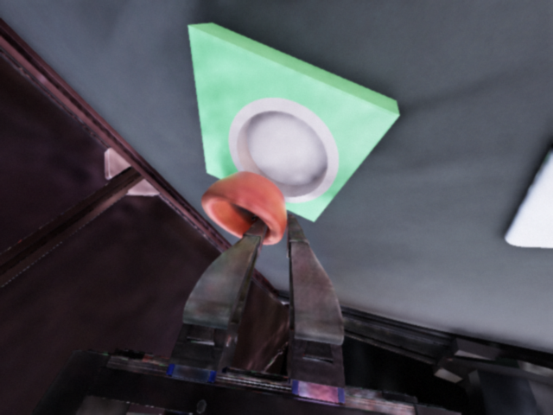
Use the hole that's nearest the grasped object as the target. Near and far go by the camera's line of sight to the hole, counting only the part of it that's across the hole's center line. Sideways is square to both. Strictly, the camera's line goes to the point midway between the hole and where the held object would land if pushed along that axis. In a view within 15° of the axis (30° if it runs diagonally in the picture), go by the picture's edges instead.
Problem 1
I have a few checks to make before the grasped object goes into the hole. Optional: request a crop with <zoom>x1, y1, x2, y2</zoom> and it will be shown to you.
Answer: <zoom>200, 80, 400, 280</zoom>
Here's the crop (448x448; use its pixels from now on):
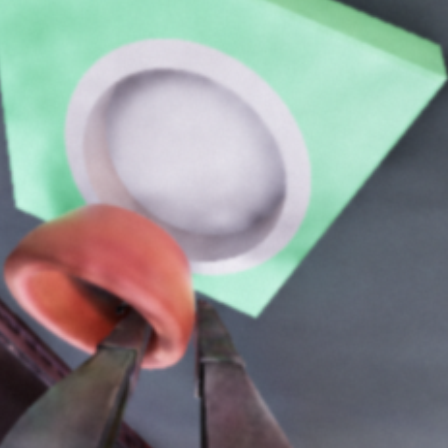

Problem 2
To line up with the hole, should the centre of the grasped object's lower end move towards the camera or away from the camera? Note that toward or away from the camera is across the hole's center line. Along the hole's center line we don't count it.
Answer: Towards

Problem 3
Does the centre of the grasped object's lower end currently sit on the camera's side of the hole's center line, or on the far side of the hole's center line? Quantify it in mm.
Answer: 34.9 mm to the far side

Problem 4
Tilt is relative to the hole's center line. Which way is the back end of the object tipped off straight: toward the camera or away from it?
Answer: The back end is tipped away from the camera.
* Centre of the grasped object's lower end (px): [128, 254]
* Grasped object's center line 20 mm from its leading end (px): [106, 294]
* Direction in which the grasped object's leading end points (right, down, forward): [0.35, -0.77, 0.53]
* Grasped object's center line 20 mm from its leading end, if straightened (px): [105, 291]
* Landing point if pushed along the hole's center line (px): [138, 238]
